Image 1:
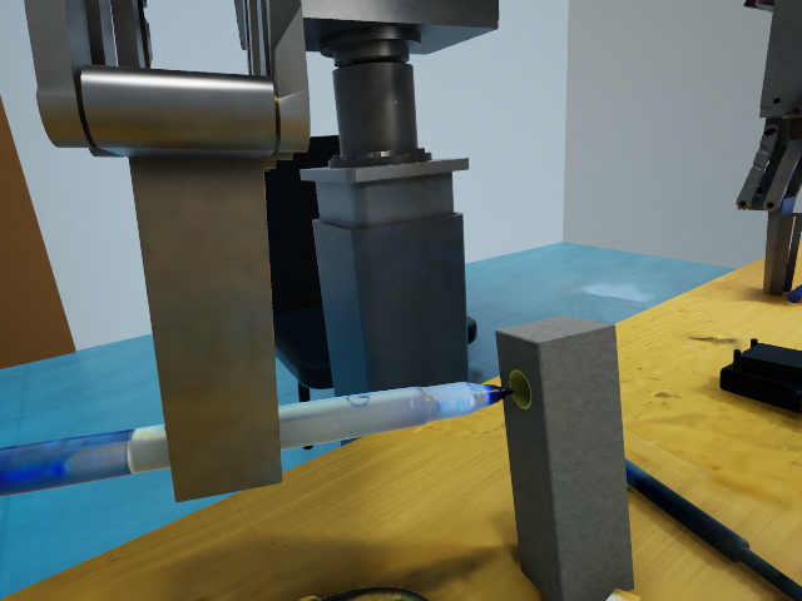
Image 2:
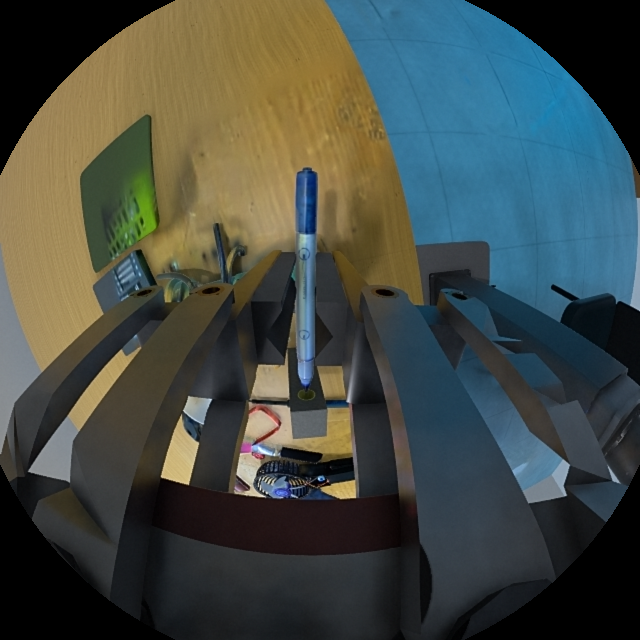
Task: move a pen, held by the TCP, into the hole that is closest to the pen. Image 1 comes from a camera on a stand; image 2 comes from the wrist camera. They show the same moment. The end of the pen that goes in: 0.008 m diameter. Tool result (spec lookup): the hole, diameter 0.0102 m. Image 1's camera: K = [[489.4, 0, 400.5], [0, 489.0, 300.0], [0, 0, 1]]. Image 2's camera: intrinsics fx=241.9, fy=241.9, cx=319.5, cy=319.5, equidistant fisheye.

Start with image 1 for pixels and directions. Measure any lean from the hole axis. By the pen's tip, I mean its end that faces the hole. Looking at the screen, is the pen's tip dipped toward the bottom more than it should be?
Yes
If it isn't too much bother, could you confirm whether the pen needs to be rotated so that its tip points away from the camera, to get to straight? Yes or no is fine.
No
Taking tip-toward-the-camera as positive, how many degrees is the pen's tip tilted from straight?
-2 degrees
